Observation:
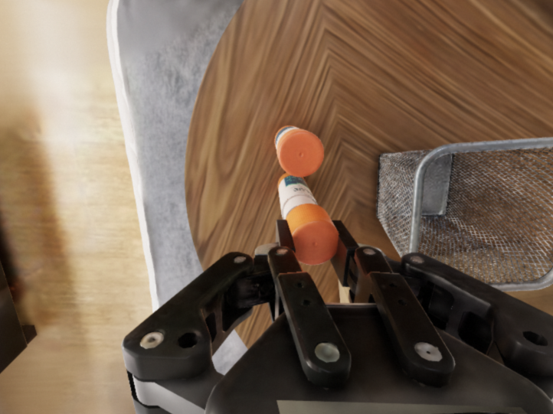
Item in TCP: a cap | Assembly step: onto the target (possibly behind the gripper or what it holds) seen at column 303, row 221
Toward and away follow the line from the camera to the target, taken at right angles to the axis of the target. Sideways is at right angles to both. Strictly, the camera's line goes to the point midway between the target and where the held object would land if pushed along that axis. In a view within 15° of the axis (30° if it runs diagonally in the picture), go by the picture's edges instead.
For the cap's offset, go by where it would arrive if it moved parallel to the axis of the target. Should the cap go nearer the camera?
No

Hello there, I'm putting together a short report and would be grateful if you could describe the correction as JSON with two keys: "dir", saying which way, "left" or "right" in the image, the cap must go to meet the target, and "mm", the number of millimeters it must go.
{"dir": "left", "mm": 1.6}

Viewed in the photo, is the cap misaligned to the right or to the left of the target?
Right

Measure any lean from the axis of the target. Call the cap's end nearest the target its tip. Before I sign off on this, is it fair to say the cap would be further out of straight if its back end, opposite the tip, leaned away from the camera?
Yes

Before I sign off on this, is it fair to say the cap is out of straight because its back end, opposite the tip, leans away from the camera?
Yes

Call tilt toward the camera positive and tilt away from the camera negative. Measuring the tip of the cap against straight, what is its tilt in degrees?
+4°
